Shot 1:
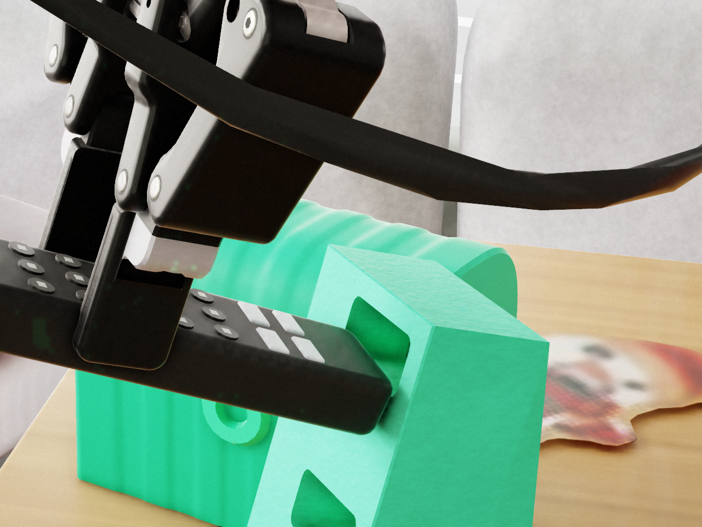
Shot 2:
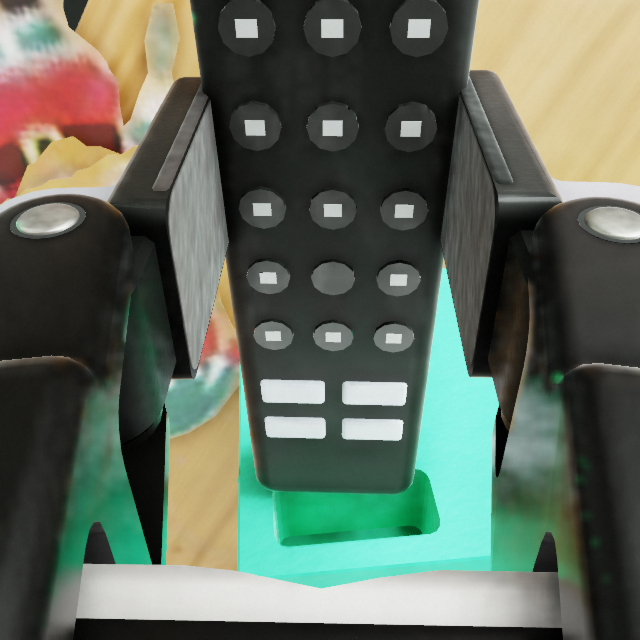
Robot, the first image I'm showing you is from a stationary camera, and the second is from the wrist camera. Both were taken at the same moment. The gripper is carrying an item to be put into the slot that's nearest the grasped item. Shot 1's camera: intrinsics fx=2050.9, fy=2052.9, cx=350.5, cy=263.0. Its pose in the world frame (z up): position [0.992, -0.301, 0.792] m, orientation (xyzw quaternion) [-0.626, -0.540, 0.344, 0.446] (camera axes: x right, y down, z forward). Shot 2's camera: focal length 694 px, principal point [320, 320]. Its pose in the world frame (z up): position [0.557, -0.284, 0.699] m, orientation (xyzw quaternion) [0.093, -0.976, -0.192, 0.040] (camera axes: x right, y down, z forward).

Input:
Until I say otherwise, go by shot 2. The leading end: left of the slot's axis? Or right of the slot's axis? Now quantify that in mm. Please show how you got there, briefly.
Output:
Leading end at [335, 467], slot at [354, 505]
Gap along the axis ≈ 1.2 mm
Pushed straight in, it lands at [335, 470]
Its miss has a component of 18.7 px left
Scale that way ≈ 4.77 px/mm
Offset = 18.7 / 4.77 = 3.9 mm
So: 3.9 mm left

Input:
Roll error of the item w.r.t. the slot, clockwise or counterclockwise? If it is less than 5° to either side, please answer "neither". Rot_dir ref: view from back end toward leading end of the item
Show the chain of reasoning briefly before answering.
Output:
Across its leading end, its midline runs from [265, 465] to [404, 469]
Matched to the slot, that would run from [265, 472] to [403, 461]
So it's rolled about 7° clockwise
So: Clockwise

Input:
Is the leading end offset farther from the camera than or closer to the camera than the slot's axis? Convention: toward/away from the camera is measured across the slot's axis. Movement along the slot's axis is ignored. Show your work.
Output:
Shot 2: leading end at [335, 467], slot at [354, 505]
Shot 1: leading end at [365, 383], slot at [374, 345]
Let g be the gap along the axis, d the offset away from shot 2's camera, and s the offset to the right in shot 2
s ≈ -3.9 mm
In shot 2 it looks 8.0 mm out along the axis: 0.61 g + 0.79 d + 0.02 s = 8.0
In shot 1 it looks 1.1 mm out along the axis: 0.87 g + 0.19 d + 0.46 s = 1.1
Solving: g = 1.3 mm, d = 9.2 mm
So: Farther

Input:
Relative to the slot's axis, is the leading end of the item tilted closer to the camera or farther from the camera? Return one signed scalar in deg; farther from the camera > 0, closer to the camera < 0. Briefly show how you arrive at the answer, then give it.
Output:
If it were straight, the item would be seen about 40° from end-on
It's seen about 35° from end-on
Its back end leans 40 - 35 = 5° closer to the camera, so its leading end points farther from the camera
So: 5

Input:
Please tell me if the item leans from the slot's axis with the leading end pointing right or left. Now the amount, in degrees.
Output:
1° left
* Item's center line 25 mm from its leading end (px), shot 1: [280, 363]
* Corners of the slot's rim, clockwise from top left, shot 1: [355, 293], [412, 338], [394, 400], [338, 351]
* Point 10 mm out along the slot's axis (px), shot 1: [340, 340]
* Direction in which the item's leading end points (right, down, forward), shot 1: [0.84, 0.23, 0.50]
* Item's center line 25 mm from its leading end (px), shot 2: [334, 390]
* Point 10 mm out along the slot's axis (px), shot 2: [354, 473]
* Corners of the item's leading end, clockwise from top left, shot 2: [269, 437], [403, 440], [406, 499], [262, 495]
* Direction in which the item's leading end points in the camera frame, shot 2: [0.02, 0.73, 0.69]
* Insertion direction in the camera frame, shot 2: [0.03, 0.79, 0.61]
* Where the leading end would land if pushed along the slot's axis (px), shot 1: [369, 384]

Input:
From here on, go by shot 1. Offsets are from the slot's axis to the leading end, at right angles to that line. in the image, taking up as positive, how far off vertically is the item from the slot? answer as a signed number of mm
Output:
-10.0 mm
